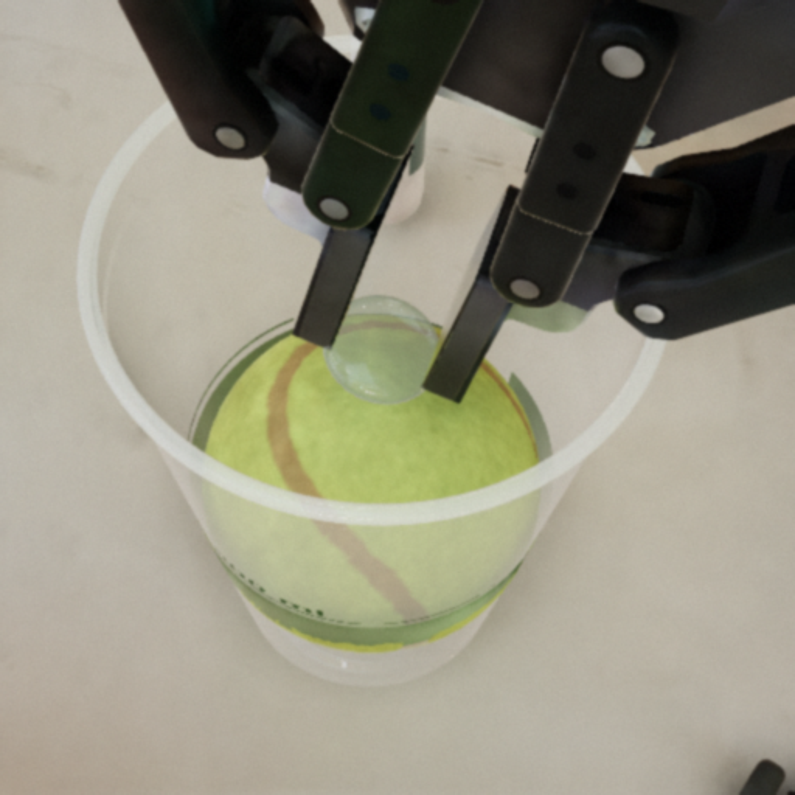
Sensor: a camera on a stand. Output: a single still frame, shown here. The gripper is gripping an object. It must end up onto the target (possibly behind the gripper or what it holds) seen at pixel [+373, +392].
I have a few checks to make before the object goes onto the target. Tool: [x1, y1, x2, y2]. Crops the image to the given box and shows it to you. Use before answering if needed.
[320, 240, 510, 430]
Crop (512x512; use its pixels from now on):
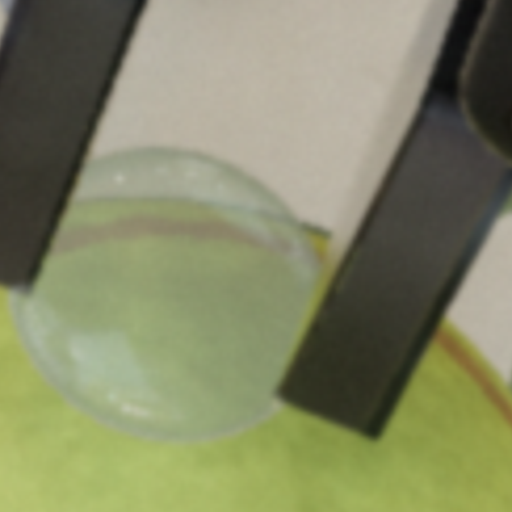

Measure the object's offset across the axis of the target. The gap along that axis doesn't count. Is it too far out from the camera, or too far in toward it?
Too far out from the camera, 2.1 mm.

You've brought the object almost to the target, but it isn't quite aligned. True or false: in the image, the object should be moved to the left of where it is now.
True

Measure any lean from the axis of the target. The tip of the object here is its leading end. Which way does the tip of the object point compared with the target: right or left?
Left

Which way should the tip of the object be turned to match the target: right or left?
Right

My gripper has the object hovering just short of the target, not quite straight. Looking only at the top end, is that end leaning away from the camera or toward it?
Toward the camera.

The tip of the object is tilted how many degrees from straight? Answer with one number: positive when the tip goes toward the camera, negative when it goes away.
-4°

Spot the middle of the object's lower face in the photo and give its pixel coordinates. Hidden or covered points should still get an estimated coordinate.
[158, 315]

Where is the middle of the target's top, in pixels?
[145, 409]

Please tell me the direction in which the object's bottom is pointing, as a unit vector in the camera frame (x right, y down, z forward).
[-0.22, 0.46, 0.86]

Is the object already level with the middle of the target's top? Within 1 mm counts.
no

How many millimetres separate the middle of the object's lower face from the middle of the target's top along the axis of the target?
8.0 mm

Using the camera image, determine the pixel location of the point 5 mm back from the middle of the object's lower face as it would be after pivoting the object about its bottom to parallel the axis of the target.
[159, 272]

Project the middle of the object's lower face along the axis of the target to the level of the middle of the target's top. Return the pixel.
[157, 383]
